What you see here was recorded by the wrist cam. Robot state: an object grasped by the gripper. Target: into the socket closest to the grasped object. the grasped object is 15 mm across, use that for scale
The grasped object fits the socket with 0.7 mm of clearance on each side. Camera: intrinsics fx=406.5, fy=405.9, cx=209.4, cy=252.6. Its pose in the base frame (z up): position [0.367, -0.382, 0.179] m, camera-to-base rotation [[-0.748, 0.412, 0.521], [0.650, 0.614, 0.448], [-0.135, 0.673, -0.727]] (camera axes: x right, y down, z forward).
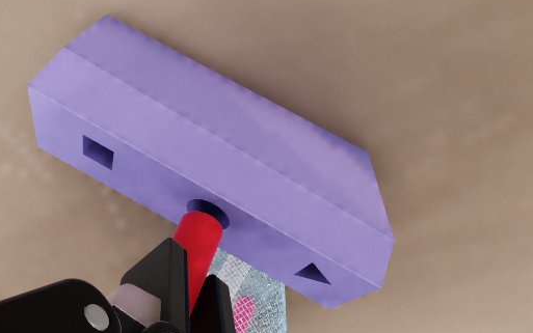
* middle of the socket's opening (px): (207, 215)
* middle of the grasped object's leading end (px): (202, 224)
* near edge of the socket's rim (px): (213, 203)
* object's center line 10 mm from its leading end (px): (192, 247)
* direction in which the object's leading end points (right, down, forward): [0.32, -0.78, 0.53]
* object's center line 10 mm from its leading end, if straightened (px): (190, 248)
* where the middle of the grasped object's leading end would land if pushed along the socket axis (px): (209, 212)
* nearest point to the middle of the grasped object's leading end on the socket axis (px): (201, 227)

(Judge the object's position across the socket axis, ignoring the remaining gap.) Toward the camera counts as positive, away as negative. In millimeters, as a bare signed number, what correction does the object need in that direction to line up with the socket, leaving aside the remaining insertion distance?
-2.4

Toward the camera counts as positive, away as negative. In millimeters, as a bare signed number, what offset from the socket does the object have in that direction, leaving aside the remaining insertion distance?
2.4

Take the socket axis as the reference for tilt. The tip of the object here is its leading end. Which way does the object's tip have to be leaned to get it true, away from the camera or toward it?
Toward

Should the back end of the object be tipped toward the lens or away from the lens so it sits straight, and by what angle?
Away from the lens, 7°

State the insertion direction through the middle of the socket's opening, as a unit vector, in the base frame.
[-0.41, -0.03, -0.91]

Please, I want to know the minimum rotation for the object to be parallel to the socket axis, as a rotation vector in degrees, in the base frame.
[0, 7, 0]

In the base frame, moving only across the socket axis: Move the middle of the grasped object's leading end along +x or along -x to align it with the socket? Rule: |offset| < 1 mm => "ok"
+x

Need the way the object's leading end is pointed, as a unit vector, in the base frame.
[-0.29, -0.03, -0.96]

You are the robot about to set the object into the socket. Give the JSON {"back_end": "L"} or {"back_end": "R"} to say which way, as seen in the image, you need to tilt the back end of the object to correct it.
{"back_end": "L"}
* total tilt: 7 degrees
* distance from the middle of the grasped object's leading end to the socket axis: 2.4 mm
